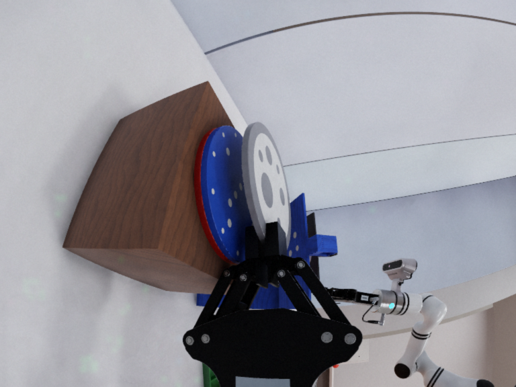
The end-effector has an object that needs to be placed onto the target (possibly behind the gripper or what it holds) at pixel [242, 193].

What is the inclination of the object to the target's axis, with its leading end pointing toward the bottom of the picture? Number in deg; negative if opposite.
+1.4
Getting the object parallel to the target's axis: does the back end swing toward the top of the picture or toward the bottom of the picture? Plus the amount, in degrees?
1.4° down
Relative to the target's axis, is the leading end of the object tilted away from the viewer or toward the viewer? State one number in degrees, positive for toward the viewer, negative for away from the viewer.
-1.4
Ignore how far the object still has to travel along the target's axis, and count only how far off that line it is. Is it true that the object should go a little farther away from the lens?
No
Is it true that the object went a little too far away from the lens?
Yes
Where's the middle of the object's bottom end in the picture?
(269, 188)
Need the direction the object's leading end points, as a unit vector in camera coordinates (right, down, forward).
[-0.93, 0.17, 0.32]
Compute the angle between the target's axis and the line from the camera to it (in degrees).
69.1
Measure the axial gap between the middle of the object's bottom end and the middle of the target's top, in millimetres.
15.5
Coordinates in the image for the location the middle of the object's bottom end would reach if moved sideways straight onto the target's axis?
(264, 190)
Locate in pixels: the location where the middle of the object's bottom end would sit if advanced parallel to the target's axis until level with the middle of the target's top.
(248, 191)
